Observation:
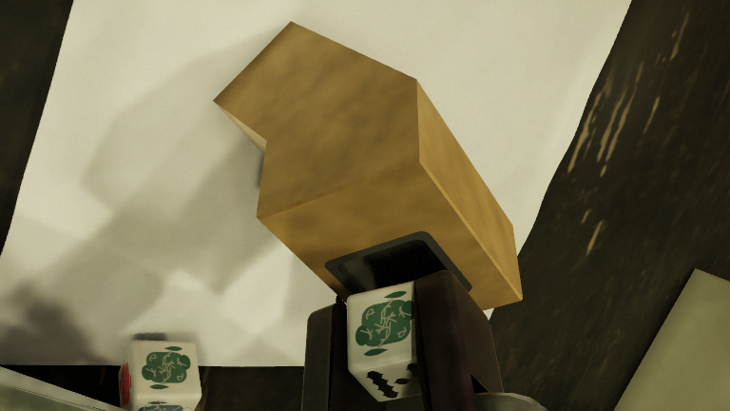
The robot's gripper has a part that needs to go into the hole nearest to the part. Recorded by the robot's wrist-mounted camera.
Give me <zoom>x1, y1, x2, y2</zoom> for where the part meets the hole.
<zoom>210, 141, 480, 411</zoom>
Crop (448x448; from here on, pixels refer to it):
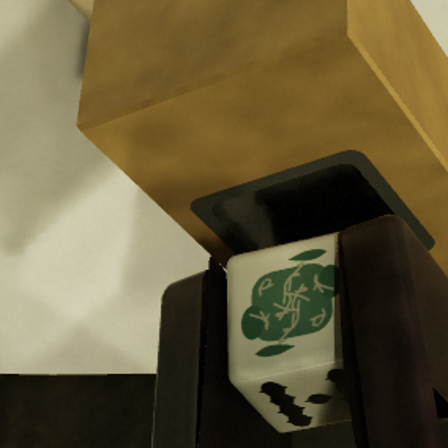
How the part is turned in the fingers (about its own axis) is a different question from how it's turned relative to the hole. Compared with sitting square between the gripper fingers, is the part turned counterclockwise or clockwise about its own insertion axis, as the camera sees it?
Clockwise
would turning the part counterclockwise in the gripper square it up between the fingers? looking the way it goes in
yes
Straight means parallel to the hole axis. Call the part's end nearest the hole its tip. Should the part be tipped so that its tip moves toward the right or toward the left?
Its tip should move toward the right.
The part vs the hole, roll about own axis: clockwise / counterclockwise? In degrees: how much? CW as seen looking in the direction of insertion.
8.9 deg clockwise
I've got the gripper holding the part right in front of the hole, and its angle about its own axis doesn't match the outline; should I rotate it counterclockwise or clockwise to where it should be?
Rotate it 8.9° counterclockwise.
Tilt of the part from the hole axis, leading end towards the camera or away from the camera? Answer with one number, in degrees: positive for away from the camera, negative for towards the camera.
-2.3
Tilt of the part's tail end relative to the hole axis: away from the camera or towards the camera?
away
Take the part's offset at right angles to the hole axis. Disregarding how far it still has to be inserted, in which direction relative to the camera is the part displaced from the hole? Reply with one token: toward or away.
toward
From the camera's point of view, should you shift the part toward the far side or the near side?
The far side
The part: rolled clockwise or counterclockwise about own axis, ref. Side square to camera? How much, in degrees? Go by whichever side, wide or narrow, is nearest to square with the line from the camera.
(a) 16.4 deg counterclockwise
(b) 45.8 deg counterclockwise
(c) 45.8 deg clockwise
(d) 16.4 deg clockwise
a
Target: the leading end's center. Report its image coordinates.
(311, 271)
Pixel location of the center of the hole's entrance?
(314, 225)
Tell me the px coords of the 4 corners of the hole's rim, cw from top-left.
(205, 206), (351, 160), (419, 244), (282, 283)
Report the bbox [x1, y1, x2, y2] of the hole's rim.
[205, 160, 419, 283]
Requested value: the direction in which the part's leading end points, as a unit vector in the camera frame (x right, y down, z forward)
[-0.04, -0.79, 0.61]
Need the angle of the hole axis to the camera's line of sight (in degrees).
55.3
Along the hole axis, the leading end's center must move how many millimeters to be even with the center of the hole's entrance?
8.0 mm
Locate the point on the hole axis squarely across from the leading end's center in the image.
(315, 281)
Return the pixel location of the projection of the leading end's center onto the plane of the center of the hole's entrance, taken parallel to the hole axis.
(310, 215)
